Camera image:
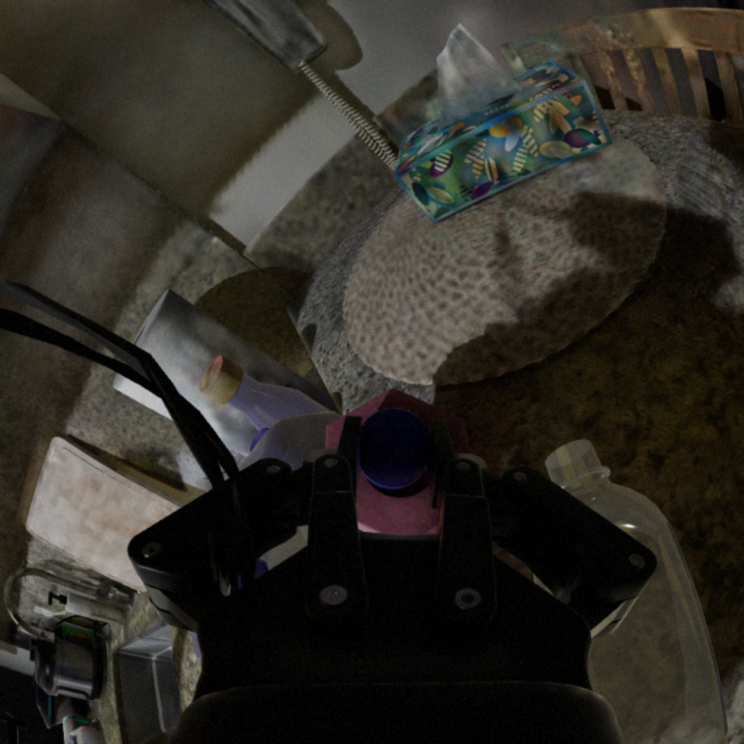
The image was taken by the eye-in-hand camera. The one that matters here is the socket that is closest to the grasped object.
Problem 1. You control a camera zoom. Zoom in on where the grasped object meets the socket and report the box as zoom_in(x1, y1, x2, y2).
zoom_in(320, 400, 470, 550)
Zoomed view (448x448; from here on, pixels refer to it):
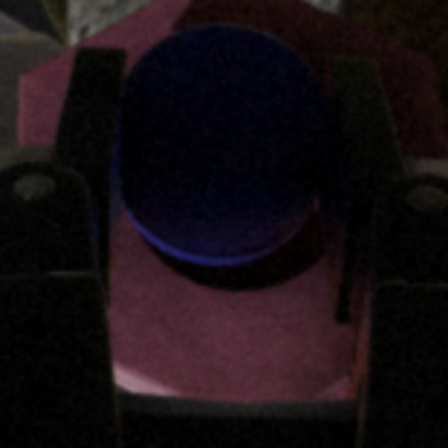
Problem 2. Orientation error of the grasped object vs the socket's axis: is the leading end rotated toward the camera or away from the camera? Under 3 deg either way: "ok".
Toward
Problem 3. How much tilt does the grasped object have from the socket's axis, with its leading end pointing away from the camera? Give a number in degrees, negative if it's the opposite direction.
-7
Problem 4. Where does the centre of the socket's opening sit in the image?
(239, 182)
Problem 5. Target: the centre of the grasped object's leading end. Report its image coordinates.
(217, 171)
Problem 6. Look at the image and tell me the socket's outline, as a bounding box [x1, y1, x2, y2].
[127, 80, 349, 290]
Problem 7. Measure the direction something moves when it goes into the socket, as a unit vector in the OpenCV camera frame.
[-0.01, 0.53, 0.85]
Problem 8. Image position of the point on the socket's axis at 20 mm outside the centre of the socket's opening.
(251, 137)
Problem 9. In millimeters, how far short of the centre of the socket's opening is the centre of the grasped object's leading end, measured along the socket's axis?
4.7 mm
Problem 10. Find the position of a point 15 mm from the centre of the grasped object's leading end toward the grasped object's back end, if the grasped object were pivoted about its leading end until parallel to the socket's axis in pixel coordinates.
(224, 136)
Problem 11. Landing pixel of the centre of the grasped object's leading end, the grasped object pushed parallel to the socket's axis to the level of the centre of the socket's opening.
(215, 181)
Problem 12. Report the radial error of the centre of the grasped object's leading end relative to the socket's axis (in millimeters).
3.7 mm
